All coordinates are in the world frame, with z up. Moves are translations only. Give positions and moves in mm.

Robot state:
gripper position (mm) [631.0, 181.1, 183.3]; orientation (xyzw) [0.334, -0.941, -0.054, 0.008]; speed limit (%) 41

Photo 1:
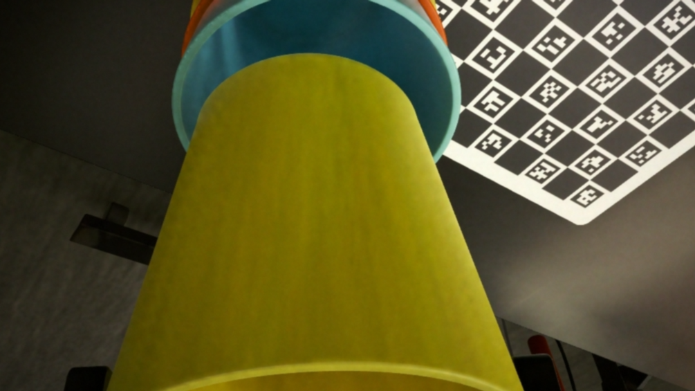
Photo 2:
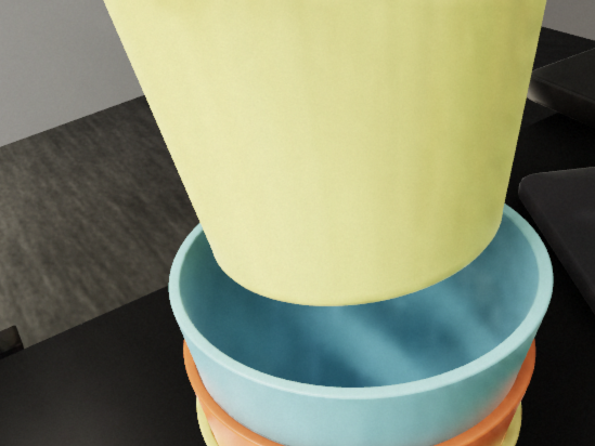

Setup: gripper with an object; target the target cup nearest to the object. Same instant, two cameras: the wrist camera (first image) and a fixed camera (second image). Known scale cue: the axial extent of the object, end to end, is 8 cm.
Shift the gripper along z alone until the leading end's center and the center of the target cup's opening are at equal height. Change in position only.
[0.0, 0.0, -6.8]

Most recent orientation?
[0.334, -0.941, -0.054, 0.008]

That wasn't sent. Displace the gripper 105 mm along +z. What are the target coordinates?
[631.0, 181.1, 288.3]
